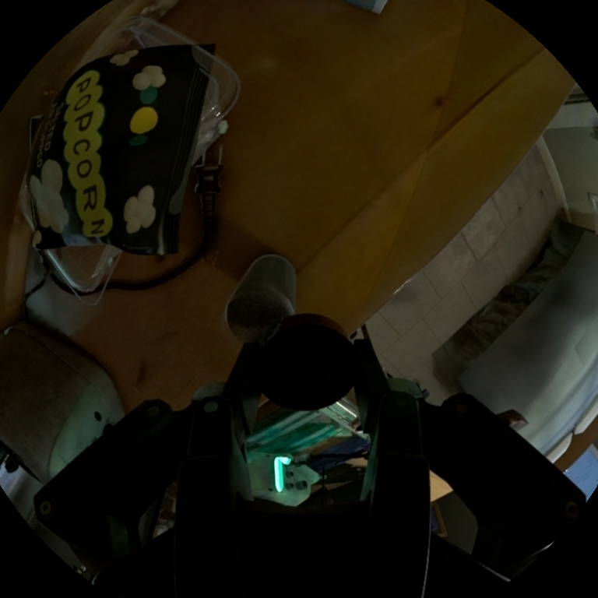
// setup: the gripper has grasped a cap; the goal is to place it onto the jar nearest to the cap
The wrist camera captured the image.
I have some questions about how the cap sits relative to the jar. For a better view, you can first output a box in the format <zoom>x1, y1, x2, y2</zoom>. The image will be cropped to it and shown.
<zoom>130, 280, 400, 550</zoom>
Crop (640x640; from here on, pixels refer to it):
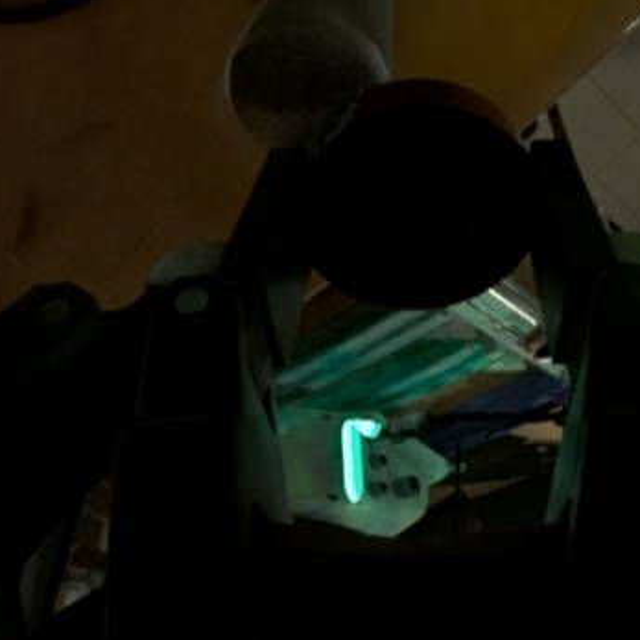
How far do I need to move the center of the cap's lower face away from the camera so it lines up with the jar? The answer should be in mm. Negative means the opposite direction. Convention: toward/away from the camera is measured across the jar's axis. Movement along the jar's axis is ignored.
-0.3
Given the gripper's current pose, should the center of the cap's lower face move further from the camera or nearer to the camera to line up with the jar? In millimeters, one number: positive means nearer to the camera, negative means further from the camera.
0.3
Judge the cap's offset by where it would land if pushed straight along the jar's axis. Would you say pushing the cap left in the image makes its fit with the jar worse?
No
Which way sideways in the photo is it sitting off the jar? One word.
right
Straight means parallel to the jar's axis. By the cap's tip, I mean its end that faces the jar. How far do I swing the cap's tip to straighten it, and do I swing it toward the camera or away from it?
4°, toward the camera
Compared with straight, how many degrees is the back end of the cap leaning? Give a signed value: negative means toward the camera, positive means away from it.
-4°
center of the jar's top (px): [304, 97]
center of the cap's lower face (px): [415, 184]
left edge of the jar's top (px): [229, 87]
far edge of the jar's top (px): [300, 161]
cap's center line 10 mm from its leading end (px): [419, 213]
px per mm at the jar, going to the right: 4.2
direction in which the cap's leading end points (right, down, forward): [-0.04, -0.31, 0.95]
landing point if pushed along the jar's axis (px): [411, 111]
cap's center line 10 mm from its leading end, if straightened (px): [417, 217]
